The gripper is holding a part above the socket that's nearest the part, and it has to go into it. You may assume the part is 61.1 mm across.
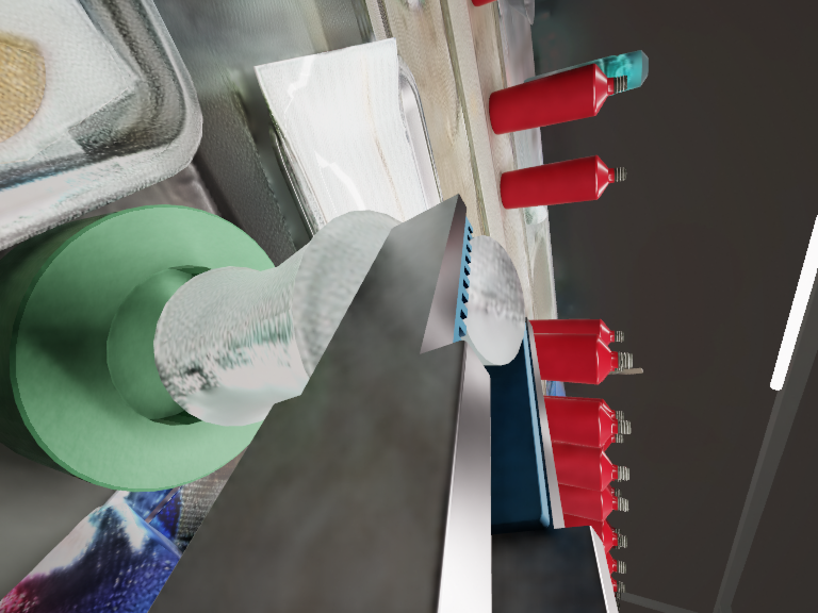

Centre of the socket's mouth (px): (196, 343)
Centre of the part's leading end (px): (244, 343)
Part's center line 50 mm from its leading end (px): (321, 330)
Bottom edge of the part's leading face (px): (240, 426)
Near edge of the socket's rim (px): (107, 339)
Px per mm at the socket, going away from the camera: 2.2
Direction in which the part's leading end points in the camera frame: [-0.74, 0.15, 0.65]
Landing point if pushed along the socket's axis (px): (199, 341)
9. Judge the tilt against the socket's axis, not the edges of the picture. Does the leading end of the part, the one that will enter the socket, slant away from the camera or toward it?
away
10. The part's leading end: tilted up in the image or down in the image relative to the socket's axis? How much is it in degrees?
Down, 6°
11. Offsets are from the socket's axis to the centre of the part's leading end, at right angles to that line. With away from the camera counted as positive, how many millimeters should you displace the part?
-1.2 mm
